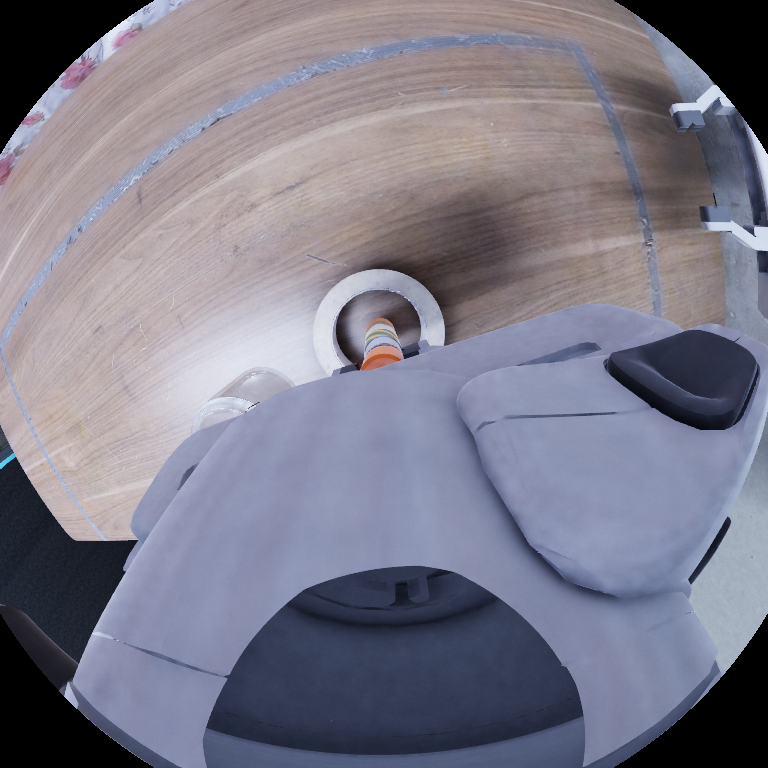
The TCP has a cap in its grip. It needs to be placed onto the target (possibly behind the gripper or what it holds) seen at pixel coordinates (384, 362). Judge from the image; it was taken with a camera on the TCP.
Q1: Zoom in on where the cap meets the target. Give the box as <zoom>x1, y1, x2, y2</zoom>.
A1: <zoom>330, 310, 430, 410</zoom>
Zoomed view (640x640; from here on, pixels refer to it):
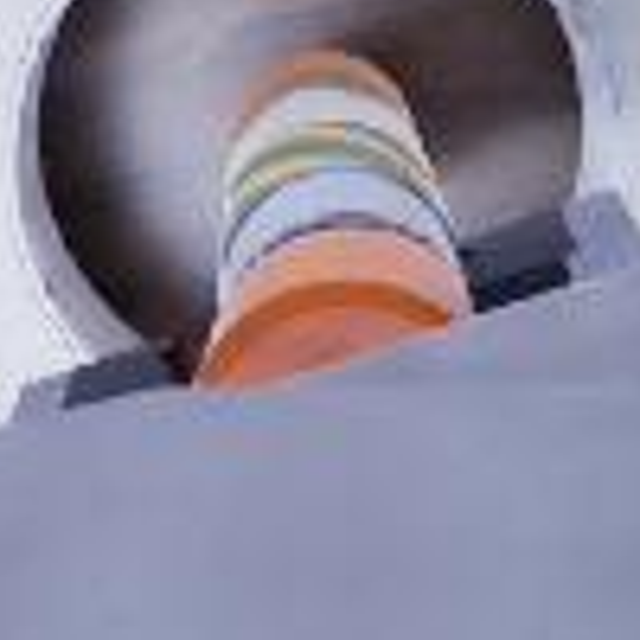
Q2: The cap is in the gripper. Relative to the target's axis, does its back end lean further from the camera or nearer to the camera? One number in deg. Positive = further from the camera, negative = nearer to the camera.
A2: -4
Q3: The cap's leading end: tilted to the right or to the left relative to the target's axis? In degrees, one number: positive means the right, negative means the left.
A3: 3
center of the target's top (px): (348, 334)
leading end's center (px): (353, 368)
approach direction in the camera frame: [-0.04, -0.36, 0.93]
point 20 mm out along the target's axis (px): (357, 400)
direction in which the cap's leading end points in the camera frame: [0.03, -0.30, 0.95]
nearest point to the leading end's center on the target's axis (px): (352, 367)
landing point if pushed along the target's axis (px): (348, 335)
